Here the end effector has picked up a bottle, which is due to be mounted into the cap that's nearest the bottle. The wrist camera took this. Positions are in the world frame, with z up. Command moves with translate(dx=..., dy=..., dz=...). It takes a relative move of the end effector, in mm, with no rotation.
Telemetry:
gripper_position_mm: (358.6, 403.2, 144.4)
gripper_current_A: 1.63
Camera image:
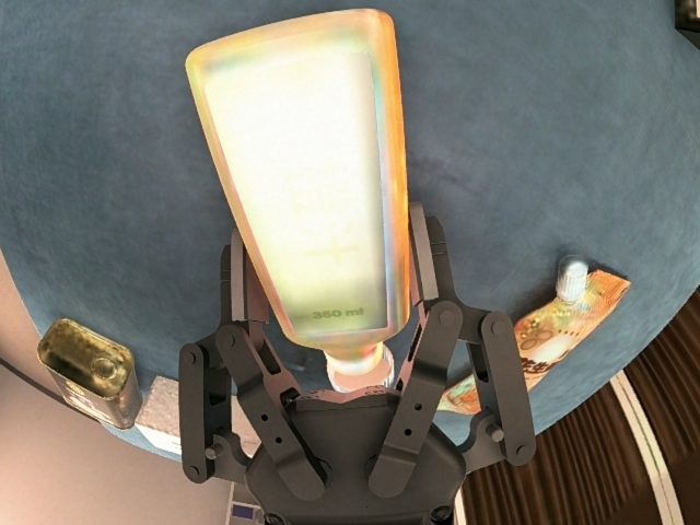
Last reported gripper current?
1.63 A
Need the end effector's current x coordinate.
358.6
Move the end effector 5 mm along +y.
translate(dx=0.0, dy=5.0, dz=0.0)
